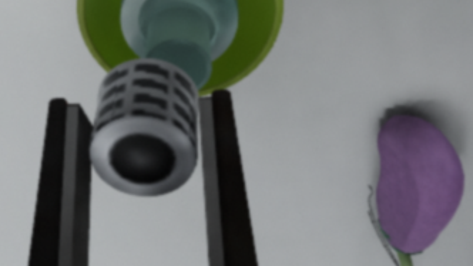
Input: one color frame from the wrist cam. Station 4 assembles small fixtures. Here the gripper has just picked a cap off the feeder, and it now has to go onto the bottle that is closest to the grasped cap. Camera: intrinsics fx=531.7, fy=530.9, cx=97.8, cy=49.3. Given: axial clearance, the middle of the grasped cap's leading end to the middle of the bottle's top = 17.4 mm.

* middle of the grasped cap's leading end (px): (147, 101)
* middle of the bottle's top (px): (177, 68)
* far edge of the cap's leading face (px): (146, 140)
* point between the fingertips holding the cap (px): (141, 111)
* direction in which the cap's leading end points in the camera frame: [0.14, -0.50, 0.85]
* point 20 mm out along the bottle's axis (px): (177, 109)
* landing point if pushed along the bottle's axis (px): (150, 66)

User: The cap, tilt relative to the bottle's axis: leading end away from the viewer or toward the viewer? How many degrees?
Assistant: 0°
